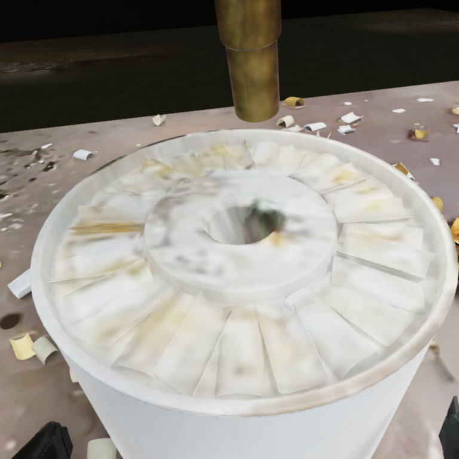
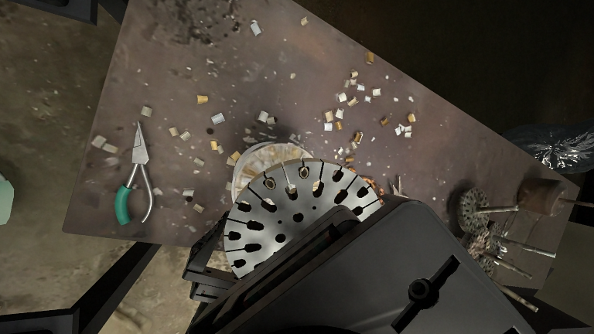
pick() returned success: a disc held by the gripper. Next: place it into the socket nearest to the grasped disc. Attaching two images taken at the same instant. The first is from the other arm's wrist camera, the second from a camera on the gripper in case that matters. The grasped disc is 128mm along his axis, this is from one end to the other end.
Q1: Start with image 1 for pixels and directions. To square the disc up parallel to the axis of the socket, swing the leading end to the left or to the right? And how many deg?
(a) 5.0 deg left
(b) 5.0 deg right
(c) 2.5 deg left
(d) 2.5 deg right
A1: a
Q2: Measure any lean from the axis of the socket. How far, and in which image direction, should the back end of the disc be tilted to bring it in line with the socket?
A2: 5.0° to the right
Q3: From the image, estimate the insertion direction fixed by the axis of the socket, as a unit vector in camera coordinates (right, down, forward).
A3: [0.04, 0.77, 0.64]
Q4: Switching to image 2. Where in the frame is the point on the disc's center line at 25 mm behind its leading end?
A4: (297, 201)
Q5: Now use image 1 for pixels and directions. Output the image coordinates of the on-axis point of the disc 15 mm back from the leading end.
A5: (252, 60)
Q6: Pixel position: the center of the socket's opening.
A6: (239, 218)
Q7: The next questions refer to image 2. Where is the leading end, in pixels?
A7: (294, 192)
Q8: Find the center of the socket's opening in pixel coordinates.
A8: (281, 188)
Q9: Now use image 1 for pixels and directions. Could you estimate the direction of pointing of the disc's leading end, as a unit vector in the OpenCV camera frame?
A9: [0.13, 0.61, 0.78]
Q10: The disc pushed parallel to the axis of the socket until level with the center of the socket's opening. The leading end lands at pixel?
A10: (256, 204)
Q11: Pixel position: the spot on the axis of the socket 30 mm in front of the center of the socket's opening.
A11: (236, 137)
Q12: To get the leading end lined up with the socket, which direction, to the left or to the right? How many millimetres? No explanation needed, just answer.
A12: 6.1 mm left
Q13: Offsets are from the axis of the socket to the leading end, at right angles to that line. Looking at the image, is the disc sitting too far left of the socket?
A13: No
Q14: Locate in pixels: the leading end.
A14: (257, 109)
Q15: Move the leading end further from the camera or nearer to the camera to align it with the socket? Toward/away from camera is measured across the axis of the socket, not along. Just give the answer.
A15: Nearer
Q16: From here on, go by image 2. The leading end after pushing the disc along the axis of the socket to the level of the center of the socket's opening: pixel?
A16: (287, 186)
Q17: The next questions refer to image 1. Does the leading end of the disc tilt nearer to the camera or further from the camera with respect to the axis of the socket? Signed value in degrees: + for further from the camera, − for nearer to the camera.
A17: 12.4
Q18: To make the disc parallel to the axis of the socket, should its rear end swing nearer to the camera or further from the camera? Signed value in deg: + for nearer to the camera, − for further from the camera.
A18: -12.4
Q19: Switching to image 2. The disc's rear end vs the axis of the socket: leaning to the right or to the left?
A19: Left
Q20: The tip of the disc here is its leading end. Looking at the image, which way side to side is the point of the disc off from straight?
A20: Right
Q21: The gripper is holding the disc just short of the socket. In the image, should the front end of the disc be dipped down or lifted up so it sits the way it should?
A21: down
